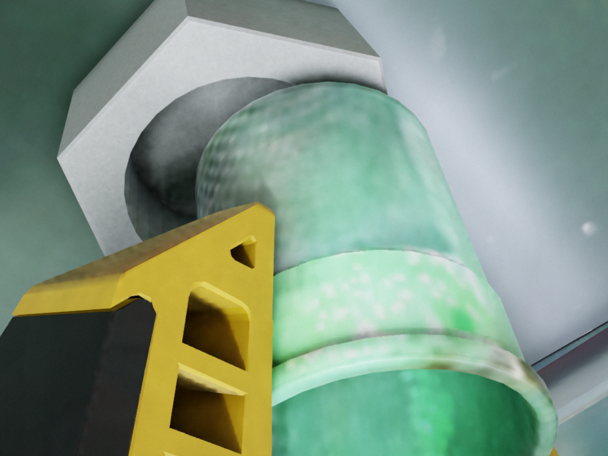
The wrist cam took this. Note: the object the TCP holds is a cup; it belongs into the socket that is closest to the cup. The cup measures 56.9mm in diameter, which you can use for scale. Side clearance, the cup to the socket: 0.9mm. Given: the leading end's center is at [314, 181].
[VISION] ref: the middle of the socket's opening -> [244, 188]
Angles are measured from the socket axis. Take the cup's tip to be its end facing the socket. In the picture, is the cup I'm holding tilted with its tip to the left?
No
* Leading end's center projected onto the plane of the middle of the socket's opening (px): [309, 168]
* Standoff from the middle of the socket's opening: 6.4 mm

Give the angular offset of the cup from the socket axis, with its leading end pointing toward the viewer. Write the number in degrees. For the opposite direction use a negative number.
8

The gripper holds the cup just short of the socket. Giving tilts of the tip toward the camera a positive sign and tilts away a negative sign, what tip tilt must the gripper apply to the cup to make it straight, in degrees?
-8°
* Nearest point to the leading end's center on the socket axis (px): [248, 202]
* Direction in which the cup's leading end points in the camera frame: [-0.08, -0.63, 0.78]
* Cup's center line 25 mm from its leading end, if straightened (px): [339, 240]
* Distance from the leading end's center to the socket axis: 16.6 mm
